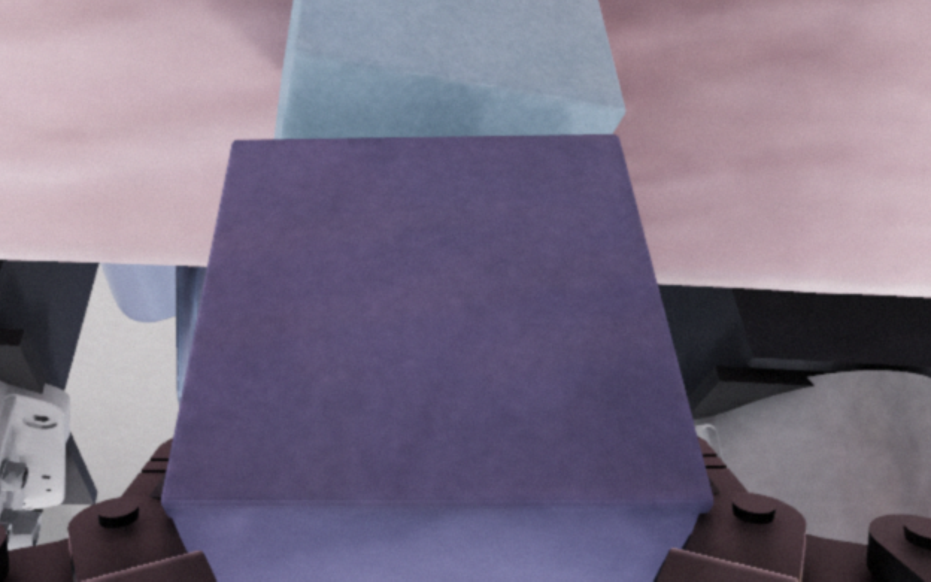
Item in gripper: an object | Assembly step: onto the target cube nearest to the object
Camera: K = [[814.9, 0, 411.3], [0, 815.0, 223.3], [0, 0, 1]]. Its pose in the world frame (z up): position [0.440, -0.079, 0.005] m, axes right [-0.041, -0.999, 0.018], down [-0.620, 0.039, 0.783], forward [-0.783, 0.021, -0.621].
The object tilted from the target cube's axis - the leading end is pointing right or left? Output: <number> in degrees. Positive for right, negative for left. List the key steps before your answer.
Leading end at (426, 260)
50 mm back along its center line: (429, 480)
If it were straight, that would be at (434, 490)
The difference has a component of 4.6 px left
At about 5.76 px/mm, that's 4.6 / 5.76 = 0.8 mm
Its rear end leans asin(0.8 / 50) = 1° that way, so its leading end points right
Final answer: 1
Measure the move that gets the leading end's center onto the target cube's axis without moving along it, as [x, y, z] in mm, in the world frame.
[-0.1, -0.3, 0.0]
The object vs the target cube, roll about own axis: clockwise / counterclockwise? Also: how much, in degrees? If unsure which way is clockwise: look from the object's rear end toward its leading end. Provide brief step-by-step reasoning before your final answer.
Across its leading end, its midline runs from (261, 262) to (592, 257)
Matched to the target cube, that would run from (260, 233) to (581, 285)
So it's rolled about 15° counterclockwise
Final answer: counterclockwise, 15 degrees
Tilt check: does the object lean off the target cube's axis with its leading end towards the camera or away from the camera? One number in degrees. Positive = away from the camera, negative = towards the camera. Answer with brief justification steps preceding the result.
If it were straight, the object would be seen about 54° from end-on
It's seen about 49° from end-on
Its rear end leans 54 - 49 = 5° towards the camera, so its leading end points away from the camera
Final answer: 5
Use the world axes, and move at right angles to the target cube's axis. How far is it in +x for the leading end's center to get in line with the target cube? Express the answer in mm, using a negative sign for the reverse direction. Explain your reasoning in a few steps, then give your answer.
Move right ≈ 0.3 mm, along [-0.01, -1.00, 0.00]
Move away from the camera ≈ 0.0 mm, along [-1.00, 0.01, 0.00]
x: 0.3 × -0.01 + 0.0 × -1.0 = 0.0 mm
Final answer: 0.0
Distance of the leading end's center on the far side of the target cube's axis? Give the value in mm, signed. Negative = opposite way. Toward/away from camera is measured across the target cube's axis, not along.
0.0
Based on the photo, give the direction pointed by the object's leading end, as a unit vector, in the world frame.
[-0.09, -0.02, -1.00]
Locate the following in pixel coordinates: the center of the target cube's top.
(425, 193)
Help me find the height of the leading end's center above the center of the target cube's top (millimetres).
18.7 mm
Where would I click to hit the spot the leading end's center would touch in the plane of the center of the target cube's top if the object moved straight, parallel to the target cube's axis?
(423, 193)
